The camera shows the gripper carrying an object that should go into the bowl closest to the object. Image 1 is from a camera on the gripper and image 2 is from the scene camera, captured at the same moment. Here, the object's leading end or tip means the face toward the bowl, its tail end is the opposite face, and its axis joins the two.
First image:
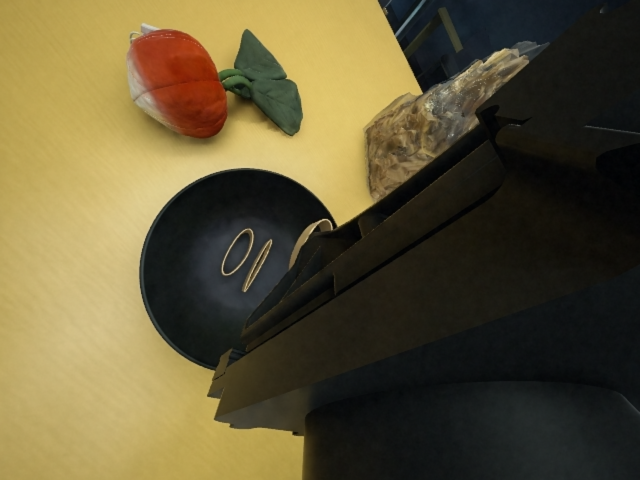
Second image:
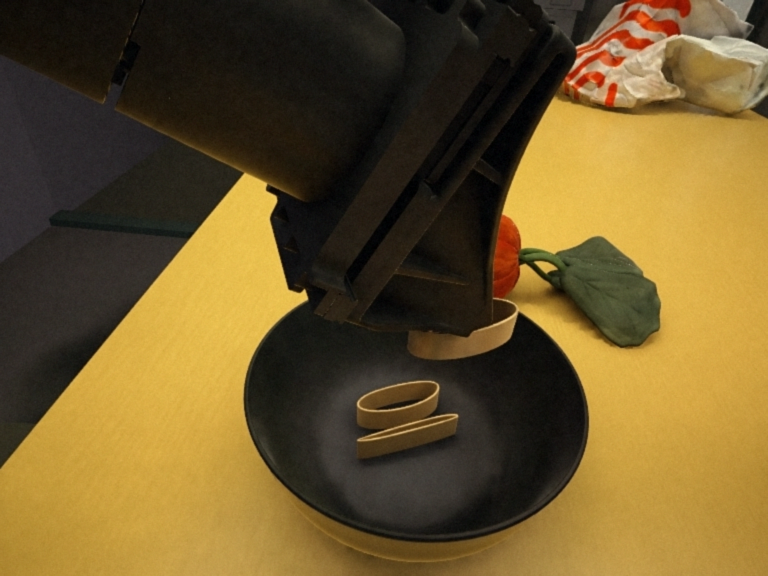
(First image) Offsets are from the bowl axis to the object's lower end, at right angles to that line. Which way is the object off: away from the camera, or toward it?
away

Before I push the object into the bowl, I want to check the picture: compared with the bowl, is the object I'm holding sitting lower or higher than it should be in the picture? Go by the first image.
higher
